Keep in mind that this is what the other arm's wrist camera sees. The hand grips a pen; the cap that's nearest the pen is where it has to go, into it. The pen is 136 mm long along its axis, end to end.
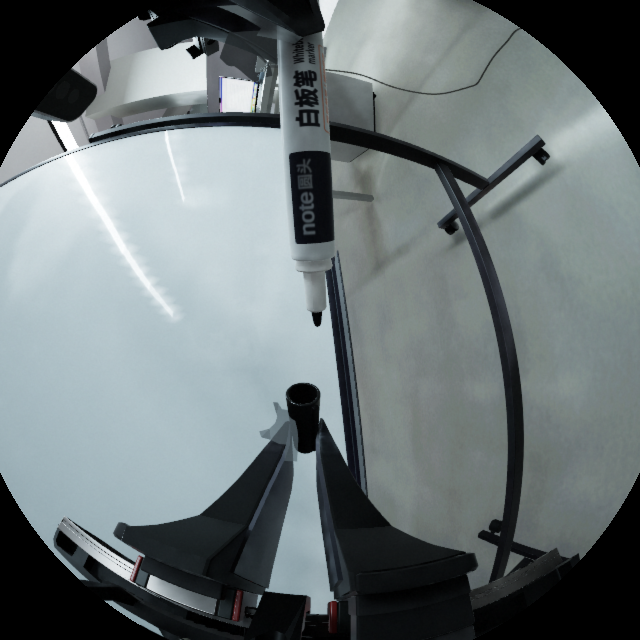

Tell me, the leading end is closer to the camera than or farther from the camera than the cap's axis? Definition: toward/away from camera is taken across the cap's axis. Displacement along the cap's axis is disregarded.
Farther
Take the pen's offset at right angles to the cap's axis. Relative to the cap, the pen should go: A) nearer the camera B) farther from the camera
A
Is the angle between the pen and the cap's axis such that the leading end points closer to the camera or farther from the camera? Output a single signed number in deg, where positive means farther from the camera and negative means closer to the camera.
0.8
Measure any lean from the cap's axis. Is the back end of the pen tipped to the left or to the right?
left
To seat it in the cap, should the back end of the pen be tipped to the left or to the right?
right
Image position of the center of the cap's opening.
(302, 393)
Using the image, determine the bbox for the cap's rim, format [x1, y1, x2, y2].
[288, 384, 317, 403]
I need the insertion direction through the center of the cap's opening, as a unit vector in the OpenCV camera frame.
[-0.02, 0.90, 0.43]
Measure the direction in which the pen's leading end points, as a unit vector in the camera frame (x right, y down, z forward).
[0.05, 0.89, 0.45]
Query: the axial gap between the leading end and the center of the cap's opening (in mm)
27
